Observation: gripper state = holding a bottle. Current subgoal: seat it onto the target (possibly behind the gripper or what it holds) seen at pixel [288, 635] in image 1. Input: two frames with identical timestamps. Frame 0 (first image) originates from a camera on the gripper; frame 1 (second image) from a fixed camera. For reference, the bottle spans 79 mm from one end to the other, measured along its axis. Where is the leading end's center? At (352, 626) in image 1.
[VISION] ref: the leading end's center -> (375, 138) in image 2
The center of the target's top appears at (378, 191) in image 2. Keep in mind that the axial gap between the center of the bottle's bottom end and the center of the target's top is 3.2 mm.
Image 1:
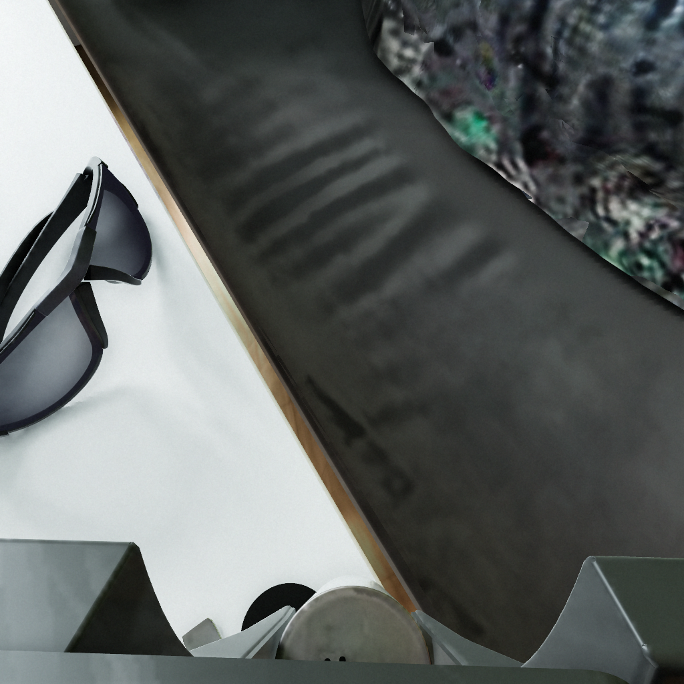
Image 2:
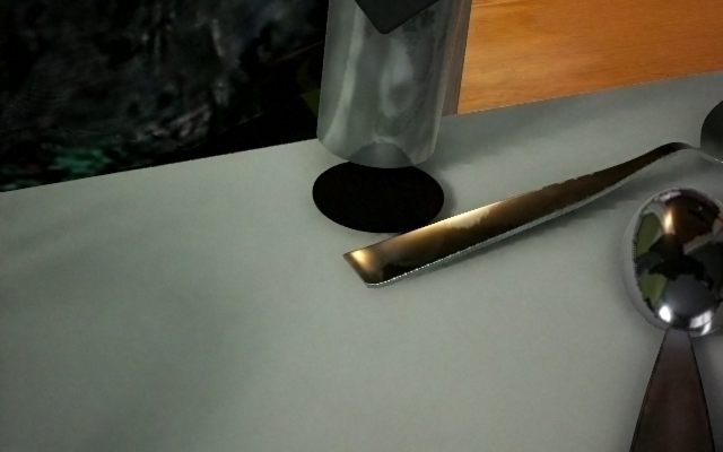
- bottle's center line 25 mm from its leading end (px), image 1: (352, 637)
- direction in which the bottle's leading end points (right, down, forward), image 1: [0.02, 0.37, 0.93]
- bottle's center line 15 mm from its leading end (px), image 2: (383, 86)
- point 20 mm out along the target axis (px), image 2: (383, 118)
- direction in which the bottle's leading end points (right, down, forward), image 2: [-0.12, 0.82, 0.55]
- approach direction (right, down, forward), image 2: [-0.05, 0.82, 0.57]
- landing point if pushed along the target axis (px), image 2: (375, 148)
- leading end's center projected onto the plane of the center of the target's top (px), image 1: (352, 626)
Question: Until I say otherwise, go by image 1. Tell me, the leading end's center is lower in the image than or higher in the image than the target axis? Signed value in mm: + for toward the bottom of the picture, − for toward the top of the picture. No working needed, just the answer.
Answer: -2.7
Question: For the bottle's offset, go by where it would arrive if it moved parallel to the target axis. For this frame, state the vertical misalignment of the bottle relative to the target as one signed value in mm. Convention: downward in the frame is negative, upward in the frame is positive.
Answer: +2.7 mm
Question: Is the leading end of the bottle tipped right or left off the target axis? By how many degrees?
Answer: 1° left
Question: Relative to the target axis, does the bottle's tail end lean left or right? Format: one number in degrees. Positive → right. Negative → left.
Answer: 1
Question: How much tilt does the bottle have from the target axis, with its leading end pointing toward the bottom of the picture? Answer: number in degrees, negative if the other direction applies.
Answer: -4
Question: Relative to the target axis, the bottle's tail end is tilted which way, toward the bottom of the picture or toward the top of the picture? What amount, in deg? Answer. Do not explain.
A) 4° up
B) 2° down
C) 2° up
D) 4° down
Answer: D
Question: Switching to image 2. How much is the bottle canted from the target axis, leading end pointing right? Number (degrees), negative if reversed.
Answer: -4
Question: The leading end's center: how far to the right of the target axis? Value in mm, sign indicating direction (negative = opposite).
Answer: -1.6
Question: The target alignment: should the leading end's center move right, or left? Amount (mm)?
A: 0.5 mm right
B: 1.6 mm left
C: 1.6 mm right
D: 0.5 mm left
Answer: C
